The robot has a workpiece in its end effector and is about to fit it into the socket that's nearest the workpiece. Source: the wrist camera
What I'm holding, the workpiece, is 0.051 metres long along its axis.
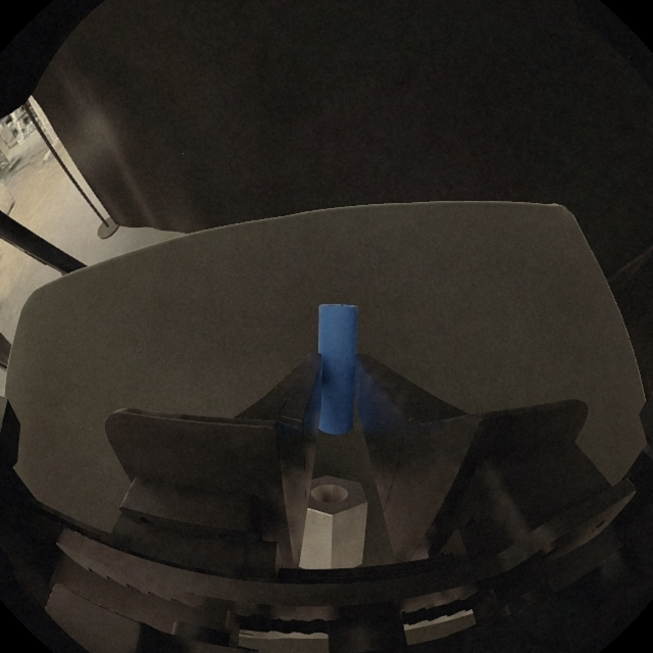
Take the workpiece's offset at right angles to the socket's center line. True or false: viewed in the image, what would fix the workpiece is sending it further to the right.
False
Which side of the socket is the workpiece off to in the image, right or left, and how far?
Right, 1.9 mm
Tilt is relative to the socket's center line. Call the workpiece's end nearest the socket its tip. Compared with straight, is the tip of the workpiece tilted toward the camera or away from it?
The tip is tilted 9.4° away from the camera.
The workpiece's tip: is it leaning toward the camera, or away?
away
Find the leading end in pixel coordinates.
(335, 428)
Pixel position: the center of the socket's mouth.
(329, 493)
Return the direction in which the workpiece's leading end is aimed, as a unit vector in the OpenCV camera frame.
[-0.02, 0.99, 0.15]
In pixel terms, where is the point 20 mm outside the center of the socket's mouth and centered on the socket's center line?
(330, 454)
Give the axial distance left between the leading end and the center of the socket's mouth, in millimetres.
32.9 mm
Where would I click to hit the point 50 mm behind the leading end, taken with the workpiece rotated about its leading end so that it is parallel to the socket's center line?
(337, 306)
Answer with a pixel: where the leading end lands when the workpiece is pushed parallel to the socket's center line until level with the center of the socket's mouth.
(333, 495)
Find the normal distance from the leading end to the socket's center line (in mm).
2.5 mm
